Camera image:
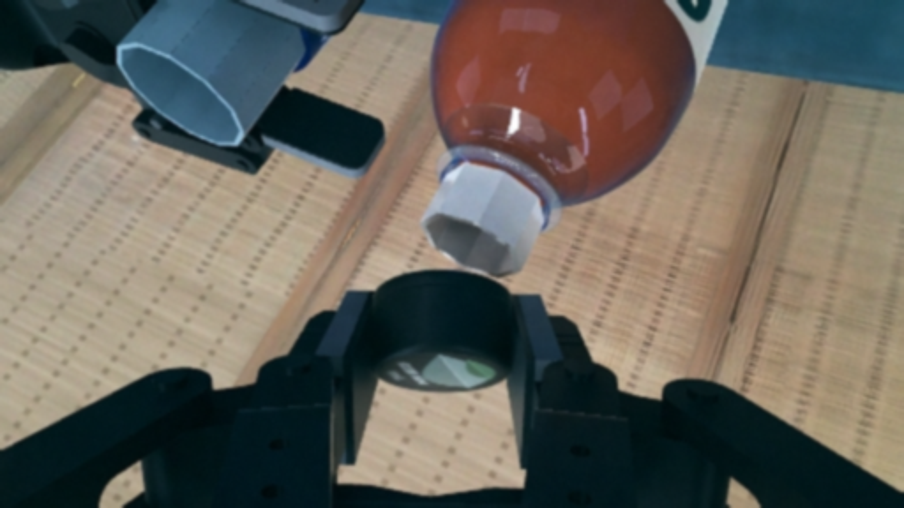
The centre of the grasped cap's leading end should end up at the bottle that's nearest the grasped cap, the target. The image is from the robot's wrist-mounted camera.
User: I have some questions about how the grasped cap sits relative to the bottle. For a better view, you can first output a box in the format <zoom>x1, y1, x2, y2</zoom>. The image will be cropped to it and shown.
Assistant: <zoom>310, 190, 550, 430</zoom>
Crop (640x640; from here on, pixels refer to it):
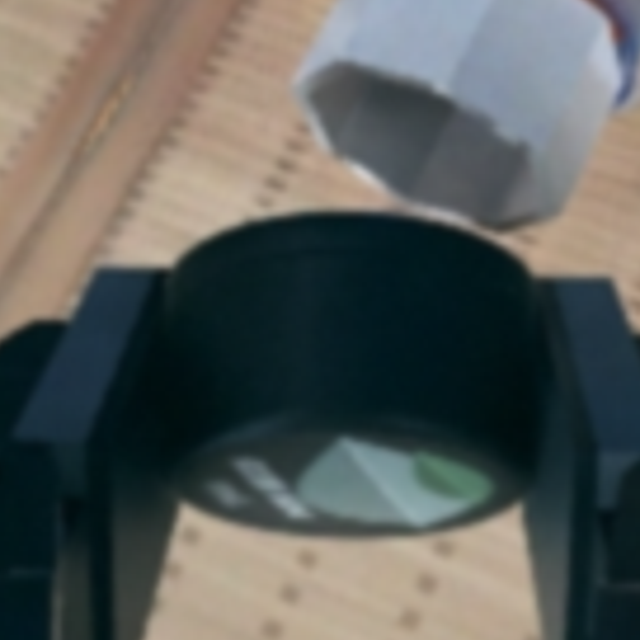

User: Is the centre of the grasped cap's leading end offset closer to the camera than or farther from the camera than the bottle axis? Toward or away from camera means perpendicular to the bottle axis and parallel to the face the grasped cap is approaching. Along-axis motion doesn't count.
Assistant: Farther

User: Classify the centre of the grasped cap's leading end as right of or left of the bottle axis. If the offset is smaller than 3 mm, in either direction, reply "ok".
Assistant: ok

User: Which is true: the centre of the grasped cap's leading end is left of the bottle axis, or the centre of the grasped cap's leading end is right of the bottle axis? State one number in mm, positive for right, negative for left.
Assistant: -0.2

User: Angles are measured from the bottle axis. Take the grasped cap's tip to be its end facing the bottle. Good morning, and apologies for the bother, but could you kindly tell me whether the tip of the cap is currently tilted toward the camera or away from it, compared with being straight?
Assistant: Away

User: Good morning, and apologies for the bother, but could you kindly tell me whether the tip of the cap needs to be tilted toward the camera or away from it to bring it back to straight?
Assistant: Toward
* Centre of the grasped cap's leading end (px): (352, 290)
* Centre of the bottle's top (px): (425, 152)
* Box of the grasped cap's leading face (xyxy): [166, 207, 537, 359]
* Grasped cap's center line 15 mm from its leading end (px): (348, 464)
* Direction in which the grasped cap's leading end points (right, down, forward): [0.01, -0.88, 0.47]
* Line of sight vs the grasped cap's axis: 66 degrees
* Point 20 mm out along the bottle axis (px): (322, 354)
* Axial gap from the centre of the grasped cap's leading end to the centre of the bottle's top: 13.3 mm
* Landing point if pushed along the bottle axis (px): (418, 160)
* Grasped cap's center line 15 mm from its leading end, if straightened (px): (271, 449)
